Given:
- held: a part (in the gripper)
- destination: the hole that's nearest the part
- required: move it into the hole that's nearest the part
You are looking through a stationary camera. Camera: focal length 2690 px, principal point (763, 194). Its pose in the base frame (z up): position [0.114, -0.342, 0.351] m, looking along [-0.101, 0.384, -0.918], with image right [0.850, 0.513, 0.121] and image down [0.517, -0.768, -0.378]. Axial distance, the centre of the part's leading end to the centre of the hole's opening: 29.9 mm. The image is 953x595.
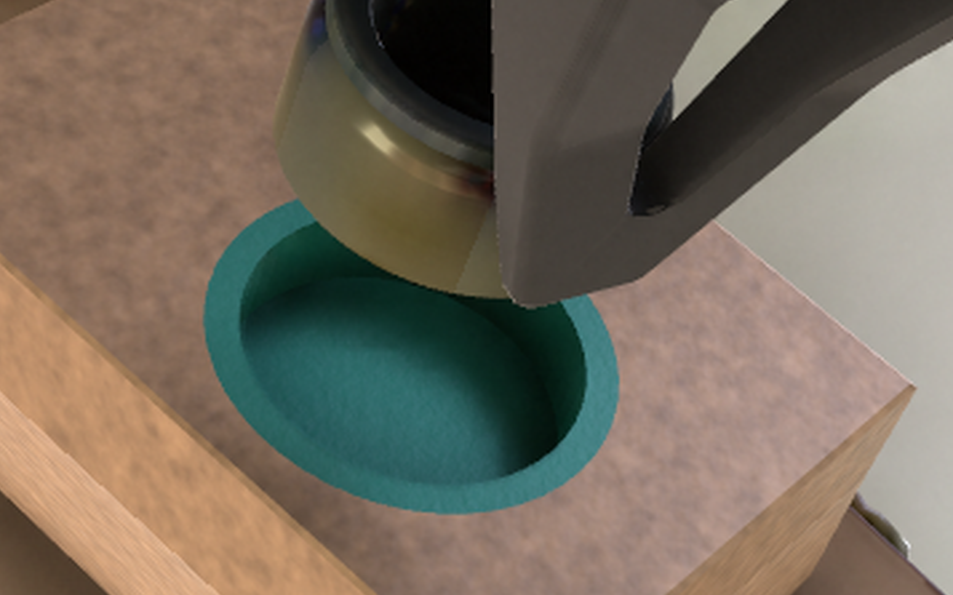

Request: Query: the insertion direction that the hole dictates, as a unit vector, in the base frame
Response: [0.00, -0.44, -0.90]

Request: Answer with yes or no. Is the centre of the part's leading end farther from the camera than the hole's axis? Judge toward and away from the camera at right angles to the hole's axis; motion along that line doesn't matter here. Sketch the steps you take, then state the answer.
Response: Leading end at (453, 163), hole at (416, 342)
Gap along the axis ≈ 29.9 mm
Pushed straight in, it lands at (377, 363)
Its miss has a component of 33.0 px closer to the camera
Scale that way ≈ 7.09 px/mm
Offset = 33.0 / 7.09 = 4.7 mm
So: no

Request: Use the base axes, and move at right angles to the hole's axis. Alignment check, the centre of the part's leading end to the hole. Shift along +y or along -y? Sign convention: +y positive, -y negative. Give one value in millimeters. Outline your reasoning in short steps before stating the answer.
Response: Move right ≈ 3.0 mm, along [0.96, 0.24, -0.12]
Move farther from the camera ≈ 4.6 mm, along [-0.27, 0.86, -0.43]
y: 3.0 × 0.24 + 4.6 × 0.86 = 4.7 mm
So: 4.7

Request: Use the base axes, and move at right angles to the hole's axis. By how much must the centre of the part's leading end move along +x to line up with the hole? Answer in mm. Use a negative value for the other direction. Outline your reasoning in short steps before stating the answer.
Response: Move right ≈ 3.0 mm, along [0.96, 0.24, -0.12]
Move farther from the camera ≈ 4.6 mm, along [-0.27, 0.86, -0.43]
x: 3.0 × 0.96 + 4.6 × -0.27 = 1.6 mm
So: 1.6

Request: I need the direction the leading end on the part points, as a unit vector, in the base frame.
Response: [-0.02, -0.44, -0.90]

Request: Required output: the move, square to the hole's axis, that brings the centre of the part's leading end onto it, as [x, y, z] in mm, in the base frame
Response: [1.6, 4.7, -2.3]
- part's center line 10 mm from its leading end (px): (483, 90)
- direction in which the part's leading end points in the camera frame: [-0.35, 0.67, 0.65]
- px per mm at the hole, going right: 9.7
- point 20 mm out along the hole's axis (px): (467, 213)
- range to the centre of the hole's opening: 28.3 cm
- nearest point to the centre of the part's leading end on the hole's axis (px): (494, 144)
